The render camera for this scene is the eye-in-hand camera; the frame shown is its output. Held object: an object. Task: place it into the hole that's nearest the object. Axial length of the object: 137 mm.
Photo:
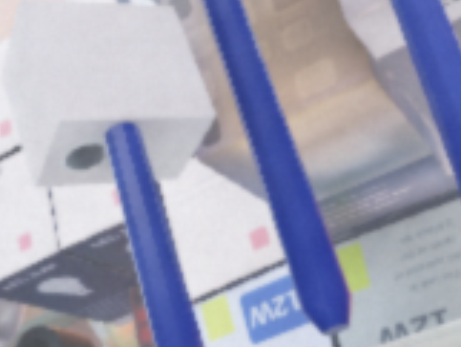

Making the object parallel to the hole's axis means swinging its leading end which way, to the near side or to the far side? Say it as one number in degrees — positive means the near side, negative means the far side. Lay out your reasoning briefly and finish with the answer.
If it were straight, the object would be seen about 57° from end-on
It's seen about 49° from end-on
Its rear end leans 57 - 49 = 8° to the near side, so its leading end points to the far side
So: 8

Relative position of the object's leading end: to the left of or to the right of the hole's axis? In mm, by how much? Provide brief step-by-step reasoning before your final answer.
Leading end at [122, 135], hole at [85, 157]
Gap along the axis ≈ 2.0 mm
Pushed straight in, it lands at [119, 127]
Its miss has a component of 41.4 px right
Scale that way ≈ 4.62 px/mm
Offset = 41.4 / 4.62 = 9.0 mm
So: Right, 9.0 mm

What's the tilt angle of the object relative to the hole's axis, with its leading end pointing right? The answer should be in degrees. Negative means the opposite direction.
3

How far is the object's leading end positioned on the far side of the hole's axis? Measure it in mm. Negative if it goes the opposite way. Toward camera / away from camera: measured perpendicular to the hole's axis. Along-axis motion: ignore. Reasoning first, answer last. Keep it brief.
Leading end at [122, 135], hole at [85, 157]
Gap along the axis ≈ 2.0 mm
Pushed straight in, it lands at [119, 127]
Its miss has a component of 17.3 px to the near side
Scale that way ≈ 2.62 px/mm
Offset = 17.3 / 2.62 = 6.6 mm
So: -6.6

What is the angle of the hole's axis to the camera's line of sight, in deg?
57°

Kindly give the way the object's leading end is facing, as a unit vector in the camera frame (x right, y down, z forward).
[-0.24, -0.87, 0.43]
